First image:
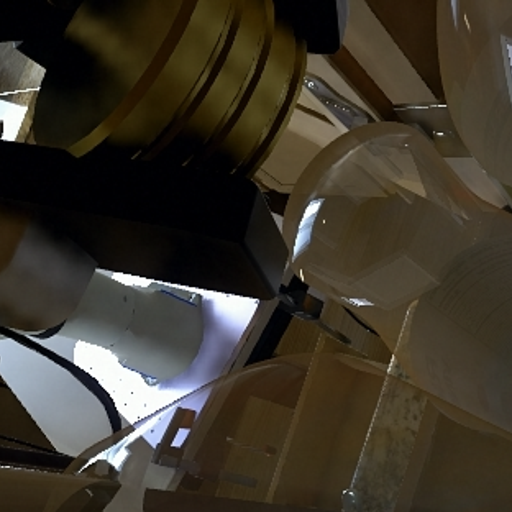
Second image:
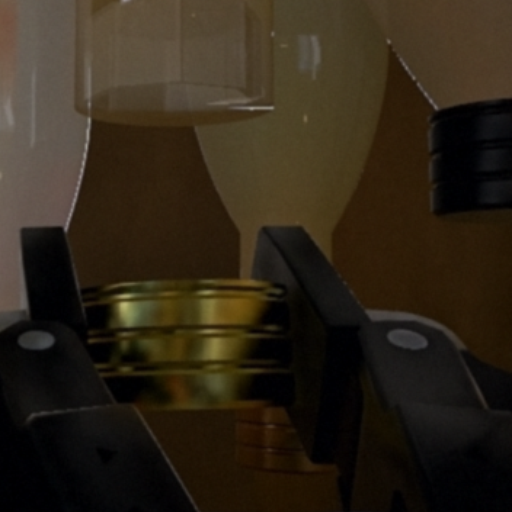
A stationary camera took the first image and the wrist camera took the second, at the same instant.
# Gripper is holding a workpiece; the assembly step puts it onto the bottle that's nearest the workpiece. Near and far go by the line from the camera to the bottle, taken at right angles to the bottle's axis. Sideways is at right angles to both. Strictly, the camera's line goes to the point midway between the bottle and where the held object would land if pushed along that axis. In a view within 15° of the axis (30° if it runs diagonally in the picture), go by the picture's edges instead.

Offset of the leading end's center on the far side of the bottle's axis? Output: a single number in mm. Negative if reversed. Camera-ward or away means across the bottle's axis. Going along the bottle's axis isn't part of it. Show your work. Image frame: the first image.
The first image: leading end at (214, 118), bottle at (355, 204)
The second image: leading end at (172, 291), bottle at (172, 108)
Let g be the gap along the axis, d the offset away from the first image's camera, and s the offset downward in the first image
s ≈ 3.3 mm
In the first image it looks 23.1 mm out along the axis: 0.68 g + 0.73 d - 0.02 s = 23.1
In the second image it looks 28.4 mm out along the axis: 0.98 g - 0.15 d - 0.14 s = 28.4
Solving: g = 30.0 mm, d = 3.8 mm
Final answer: 3.8

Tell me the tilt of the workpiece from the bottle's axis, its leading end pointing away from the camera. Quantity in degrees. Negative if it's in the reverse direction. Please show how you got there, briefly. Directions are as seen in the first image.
If it were straight, the workpiece would be seen about 57° from end-on
It's seen about 63° from end-on
Its tail end leans 63 - 57 = 6° further from the camera, so its leading end points nearer to the camera
Final answer: -6

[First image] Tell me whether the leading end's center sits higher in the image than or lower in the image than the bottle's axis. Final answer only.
lower

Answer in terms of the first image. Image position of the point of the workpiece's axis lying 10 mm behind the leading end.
(157, 74)

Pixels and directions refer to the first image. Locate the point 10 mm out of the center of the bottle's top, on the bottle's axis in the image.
(322, 177)

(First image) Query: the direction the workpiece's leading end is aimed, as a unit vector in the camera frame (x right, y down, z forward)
[0.63, 0.34, 0.70]

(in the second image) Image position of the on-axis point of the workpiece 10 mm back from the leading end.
(176, 356)

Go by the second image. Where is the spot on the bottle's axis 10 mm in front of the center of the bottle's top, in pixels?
(172, 168)

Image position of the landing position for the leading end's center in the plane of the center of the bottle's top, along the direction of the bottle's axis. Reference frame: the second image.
(173, 102)

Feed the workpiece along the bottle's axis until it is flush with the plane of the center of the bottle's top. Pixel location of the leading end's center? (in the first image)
(331, 210)
